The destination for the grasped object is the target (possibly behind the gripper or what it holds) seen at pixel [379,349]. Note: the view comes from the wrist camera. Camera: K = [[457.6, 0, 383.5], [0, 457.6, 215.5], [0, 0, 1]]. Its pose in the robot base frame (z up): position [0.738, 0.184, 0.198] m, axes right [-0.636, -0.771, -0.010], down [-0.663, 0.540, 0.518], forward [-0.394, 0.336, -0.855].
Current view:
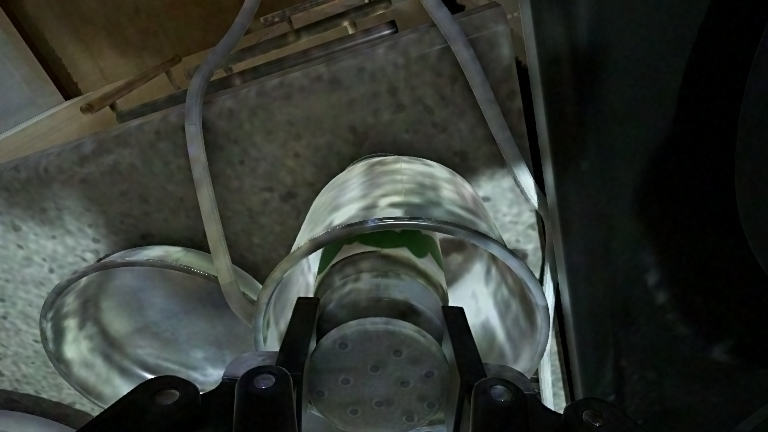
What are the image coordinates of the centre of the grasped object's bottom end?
(378, 373)
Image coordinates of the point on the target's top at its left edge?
(311, 347)
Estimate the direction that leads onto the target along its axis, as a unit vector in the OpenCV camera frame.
[0.01, -0.52, 0.86]
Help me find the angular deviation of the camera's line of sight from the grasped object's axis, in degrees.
43
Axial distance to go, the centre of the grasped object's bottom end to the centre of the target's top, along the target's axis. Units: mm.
11.4 mm
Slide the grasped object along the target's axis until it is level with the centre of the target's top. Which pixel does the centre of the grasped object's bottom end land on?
(379, 342)
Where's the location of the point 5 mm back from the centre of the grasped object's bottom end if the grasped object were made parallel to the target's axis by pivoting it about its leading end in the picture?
(377, 388)
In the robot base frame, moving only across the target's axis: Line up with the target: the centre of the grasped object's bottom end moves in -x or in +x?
-x
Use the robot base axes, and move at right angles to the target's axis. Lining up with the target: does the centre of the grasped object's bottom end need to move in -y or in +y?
+y
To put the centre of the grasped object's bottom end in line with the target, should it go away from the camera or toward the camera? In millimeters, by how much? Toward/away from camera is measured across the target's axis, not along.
2.9 mm away
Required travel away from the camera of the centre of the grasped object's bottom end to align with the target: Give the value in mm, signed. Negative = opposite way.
2.9
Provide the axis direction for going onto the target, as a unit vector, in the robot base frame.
[0.00, 0.00, -1.00]
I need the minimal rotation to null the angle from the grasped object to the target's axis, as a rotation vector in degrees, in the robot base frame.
[-5, -5, 0]
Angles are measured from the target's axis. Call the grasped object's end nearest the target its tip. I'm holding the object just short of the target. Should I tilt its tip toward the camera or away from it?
Toward the camera.
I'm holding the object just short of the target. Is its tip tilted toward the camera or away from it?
Away from the camera.
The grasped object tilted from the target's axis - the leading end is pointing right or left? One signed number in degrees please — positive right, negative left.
0
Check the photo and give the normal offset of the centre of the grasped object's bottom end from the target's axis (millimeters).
2.9
